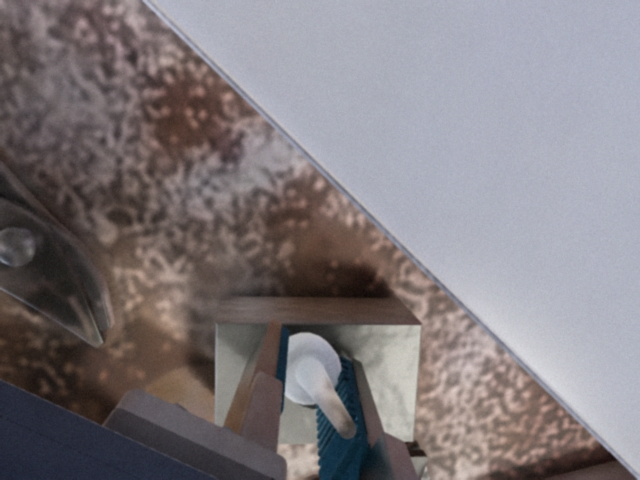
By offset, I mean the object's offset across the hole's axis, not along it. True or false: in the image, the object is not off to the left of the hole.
False
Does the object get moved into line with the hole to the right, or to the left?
right
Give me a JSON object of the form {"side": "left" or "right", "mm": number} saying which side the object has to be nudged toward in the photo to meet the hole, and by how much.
{"side": "right", "mm": 3.7}
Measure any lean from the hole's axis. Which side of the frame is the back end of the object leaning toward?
Right
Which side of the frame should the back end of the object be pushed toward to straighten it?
Left
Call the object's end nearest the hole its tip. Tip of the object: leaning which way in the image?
Left
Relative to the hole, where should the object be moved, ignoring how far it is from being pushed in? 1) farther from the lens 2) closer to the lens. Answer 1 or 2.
1
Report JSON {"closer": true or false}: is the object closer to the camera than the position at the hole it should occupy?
{"closer": true}
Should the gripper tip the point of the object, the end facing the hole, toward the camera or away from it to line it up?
Toward the camera
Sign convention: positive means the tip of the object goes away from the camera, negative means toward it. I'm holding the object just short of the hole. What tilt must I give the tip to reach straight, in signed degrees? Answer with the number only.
-12
